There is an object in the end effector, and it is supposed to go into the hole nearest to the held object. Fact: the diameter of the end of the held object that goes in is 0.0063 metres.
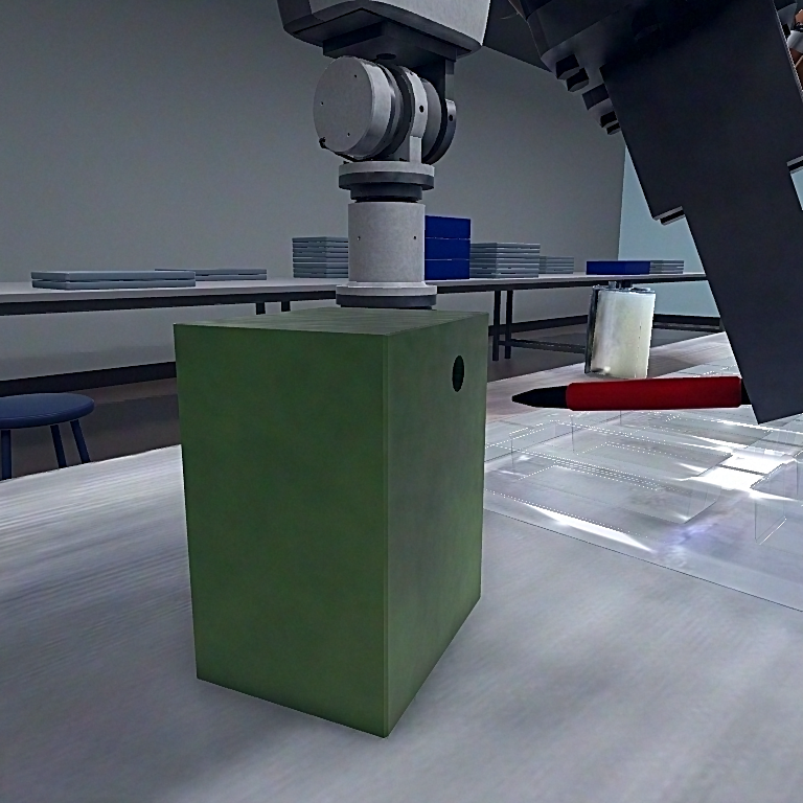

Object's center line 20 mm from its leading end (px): (608, 395)
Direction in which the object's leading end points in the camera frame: [-0.89, 0.03, 0.45]
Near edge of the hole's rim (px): (452, 372)

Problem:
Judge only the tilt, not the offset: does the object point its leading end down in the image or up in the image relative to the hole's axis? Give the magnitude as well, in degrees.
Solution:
6° down

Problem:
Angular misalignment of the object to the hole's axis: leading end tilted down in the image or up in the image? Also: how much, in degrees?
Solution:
6° down

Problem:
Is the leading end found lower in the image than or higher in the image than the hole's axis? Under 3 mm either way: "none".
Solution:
Lower

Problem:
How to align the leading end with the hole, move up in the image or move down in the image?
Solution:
Up
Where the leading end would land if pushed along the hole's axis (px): (455, 393)
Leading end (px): (512, 398)

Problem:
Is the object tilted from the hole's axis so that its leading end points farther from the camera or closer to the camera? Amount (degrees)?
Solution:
3° farther
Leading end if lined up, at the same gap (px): (515, 377)
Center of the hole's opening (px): (458, 373)
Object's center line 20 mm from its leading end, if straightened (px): (608, 407)
